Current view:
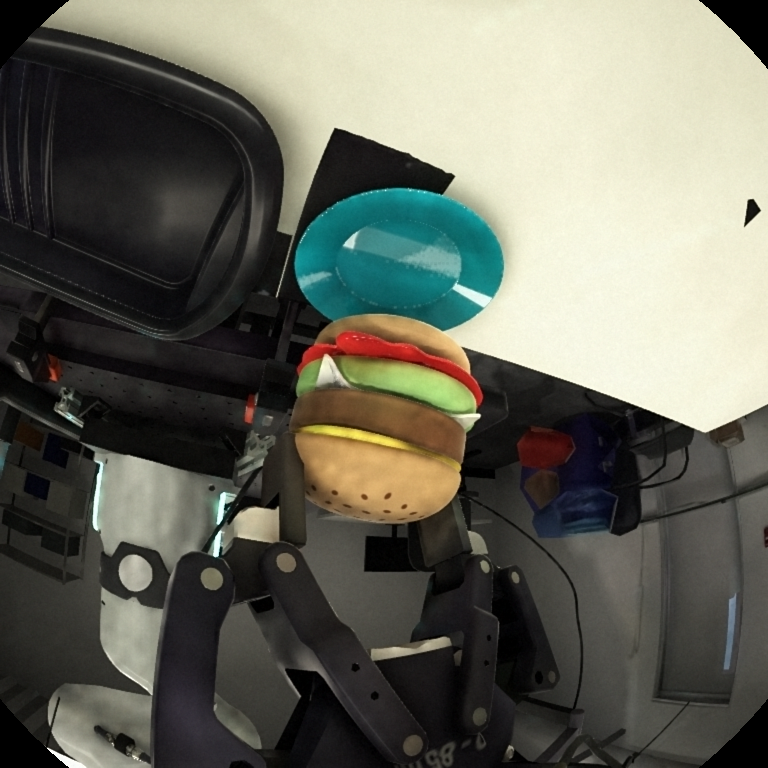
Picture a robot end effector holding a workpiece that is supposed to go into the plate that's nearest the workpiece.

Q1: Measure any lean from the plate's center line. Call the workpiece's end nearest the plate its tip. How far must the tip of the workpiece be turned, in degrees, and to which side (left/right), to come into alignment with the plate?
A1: 9 degrees, left
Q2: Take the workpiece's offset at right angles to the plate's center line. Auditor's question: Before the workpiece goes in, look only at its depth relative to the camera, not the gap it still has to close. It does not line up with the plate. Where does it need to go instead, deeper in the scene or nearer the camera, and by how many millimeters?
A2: Nearer the camera, 3.6 mm
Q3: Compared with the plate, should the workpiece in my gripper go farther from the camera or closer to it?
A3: It should go closer to the camera.
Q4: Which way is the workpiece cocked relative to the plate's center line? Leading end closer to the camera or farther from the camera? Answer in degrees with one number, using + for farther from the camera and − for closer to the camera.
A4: -5
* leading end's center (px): (394, 350)
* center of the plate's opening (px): (400, 278)
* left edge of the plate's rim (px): (302, 278)
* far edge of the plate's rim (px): (398, 334)
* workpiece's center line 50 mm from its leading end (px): (369, 469)
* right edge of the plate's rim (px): (496, 284)
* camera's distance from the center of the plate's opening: 16.5 cm
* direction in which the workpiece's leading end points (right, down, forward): [0.19, -0.92, 0.35]
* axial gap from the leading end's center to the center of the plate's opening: 38.7 mm
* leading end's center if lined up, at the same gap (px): (398, 346)
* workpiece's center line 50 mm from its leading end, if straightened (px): (389, 469)
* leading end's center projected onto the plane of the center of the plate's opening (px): (396, 283)
